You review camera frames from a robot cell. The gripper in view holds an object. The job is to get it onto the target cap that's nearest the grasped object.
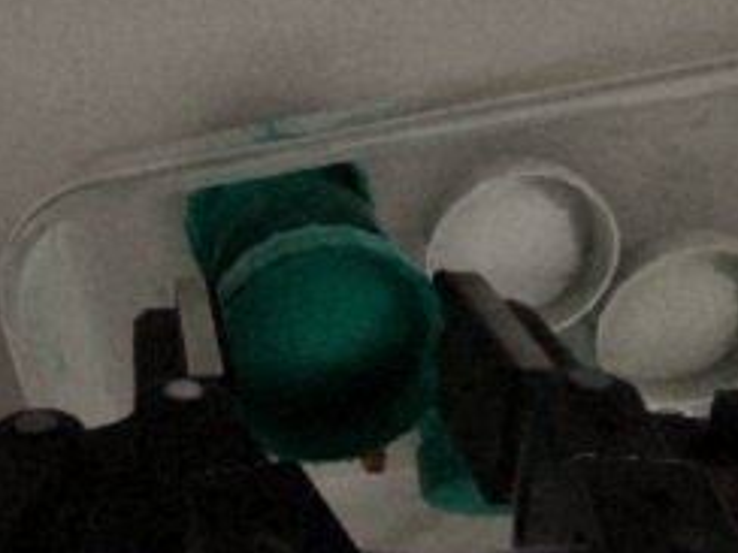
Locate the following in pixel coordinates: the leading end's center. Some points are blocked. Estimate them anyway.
x=316, y=329

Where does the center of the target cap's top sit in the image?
x=304, y=283

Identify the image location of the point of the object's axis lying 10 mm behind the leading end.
x=326, y=356

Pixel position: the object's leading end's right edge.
x=432, y=304

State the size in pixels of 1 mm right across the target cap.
4.9

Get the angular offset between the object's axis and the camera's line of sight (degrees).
28

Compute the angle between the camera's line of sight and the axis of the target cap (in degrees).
25

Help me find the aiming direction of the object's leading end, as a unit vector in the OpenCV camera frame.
[0.00, -0.45, 0.89]

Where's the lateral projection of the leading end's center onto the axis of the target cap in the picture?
x=317, y=365

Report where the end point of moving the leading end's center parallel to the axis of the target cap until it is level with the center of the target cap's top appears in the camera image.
x=302, y=251

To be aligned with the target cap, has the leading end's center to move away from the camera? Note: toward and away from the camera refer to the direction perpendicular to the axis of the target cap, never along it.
Yes

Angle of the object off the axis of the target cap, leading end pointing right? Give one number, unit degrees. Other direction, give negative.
-5
